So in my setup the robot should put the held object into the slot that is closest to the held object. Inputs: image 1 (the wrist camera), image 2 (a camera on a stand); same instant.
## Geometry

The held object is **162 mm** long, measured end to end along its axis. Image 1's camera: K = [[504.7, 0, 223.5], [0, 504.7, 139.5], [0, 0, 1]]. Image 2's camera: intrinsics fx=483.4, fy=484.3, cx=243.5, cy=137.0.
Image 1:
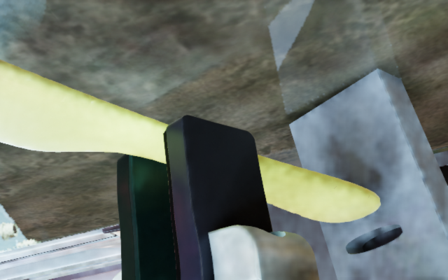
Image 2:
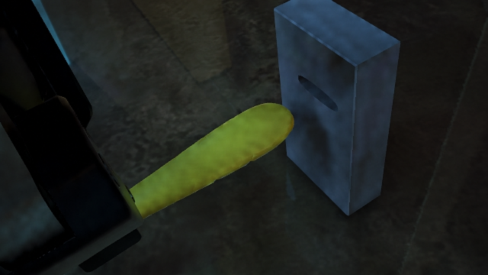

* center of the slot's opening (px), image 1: (372, 239)
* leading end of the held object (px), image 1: (365, 213)
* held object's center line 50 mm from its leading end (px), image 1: (266, 182)
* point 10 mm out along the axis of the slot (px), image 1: (357, 239)
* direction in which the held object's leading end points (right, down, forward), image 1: [0.72, 0.26, 0.64]
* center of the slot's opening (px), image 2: (317, 92)
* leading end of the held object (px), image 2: (288, 110)
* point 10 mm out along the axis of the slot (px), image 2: (295, 104)
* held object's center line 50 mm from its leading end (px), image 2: (176, 182)
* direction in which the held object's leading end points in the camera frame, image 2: [0.83, -0.53, 0.19]
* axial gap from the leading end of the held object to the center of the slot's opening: 9 mm
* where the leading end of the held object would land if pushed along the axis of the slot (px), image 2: (308, 99)
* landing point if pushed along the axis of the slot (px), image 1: (379, 214)

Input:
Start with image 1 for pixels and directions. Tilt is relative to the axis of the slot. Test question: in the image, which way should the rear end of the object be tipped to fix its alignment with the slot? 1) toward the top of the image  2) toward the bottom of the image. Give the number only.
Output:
2

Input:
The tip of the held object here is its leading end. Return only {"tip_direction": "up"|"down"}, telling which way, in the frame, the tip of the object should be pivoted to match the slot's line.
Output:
{"tip_direction": "up"}

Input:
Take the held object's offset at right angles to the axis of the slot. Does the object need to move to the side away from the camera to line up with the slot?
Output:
Yes

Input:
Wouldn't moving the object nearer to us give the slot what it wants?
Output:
No

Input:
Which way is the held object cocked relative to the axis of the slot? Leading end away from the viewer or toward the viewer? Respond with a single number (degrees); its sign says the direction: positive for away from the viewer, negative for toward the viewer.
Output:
-2

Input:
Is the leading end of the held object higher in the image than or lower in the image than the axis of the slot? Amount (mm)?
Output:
higher, 9 mm

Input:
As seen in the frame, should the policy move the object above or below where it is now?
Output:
Below

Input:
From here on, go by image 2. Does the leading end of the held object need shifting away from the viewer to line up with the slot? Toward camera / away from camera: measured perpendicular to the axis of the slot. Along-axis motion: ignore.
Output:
no

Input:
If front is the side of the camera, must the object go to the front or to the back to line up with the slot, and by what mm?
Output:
To the front, 9 mm.

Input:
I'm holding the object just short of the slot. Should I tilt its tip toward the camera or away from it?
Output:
Away from the camera.

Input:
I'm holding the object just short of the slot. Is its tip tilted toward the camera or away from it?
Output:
Toward the camera.
